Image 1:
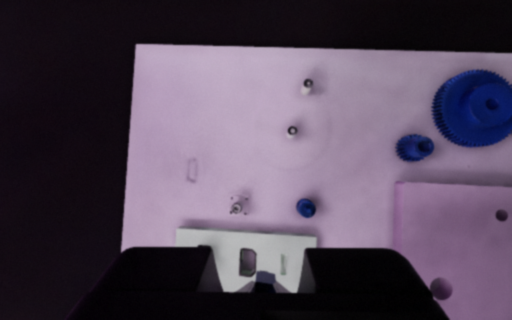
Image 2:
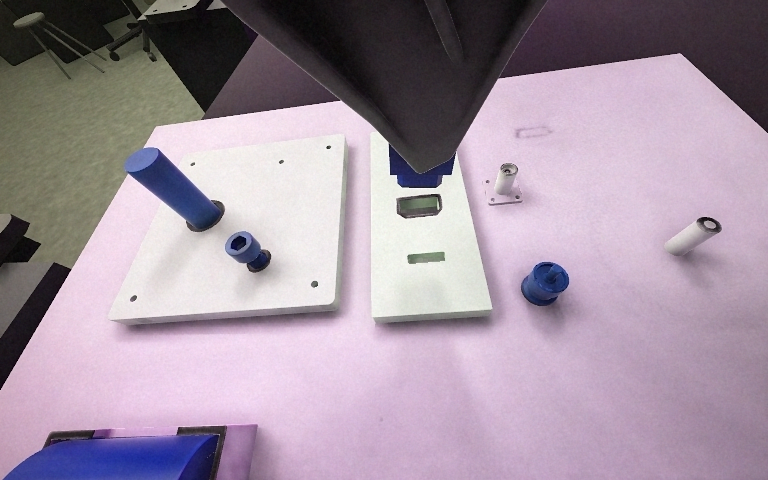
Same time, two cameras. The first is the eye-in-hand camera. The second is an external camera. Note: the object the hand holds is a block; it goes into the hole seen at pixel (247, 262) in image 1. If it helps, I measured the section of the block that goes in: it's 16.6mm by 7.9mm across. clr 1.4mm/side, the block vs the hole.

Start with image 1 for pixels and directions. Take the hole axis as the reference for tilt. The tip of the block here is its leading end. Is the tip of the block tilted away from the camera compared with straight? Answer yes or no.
yes
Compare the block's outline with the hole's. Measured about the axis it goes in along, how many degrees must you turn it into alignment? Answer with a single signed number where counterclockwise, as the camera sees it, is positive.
+5 degrees
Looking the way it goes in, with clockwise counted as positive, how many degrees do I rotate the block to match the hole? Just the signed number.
-5
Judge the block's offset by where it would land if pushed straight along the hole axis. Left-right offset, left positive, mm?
-14 mm
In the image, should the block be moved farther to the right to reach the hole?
No
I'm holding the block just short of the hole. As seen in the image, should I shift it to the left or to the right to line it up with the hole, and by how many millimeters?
To the left, 14 mm
